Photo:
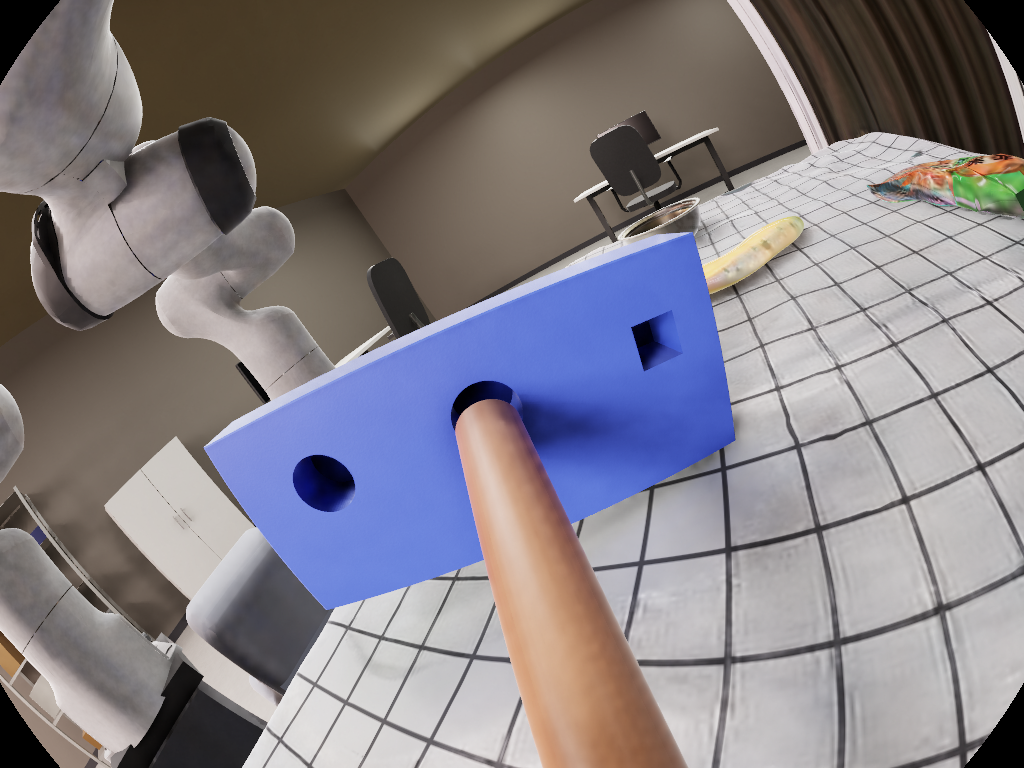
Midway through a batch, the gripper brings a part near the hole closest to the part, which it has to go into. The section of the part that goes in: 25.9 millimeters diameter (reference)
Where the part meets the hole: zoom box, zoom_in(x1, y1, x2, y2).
zoom_in(330, 330, 630, 630)
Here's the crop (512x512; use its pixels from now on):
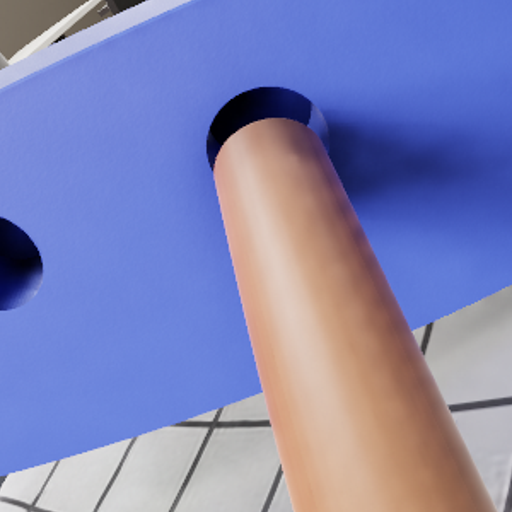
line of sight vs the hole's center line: 22.1°
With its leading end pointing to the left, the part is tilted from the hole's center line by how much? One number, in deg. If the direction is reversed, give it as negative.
2.4
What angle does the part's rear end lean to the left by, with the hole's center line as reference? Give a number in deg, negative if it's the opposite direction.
-2.4
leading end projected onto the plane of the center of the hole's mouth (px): (268, 160)
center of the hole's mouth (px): (268, 146)
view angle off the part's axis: 35.4°
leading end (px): (269, 165)
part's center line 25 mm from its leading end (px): (293, 234)
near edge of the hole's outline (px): (253, 88)
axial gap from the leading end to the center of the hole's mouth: 2.5 mm
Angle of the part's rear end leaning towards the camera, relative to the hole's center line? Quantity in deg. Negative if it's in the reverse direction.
-11.8
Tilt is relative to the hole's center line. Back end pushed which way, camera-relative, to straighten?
Toward the camera.
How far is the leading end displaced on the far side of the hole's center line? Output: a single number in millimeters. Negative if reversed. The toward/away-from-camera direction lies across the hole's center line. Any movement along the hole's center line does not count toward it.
3.6
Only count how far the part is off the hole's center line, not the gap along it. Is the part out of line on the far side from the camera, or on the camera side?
On the far side from the camera, 3.6 mm.
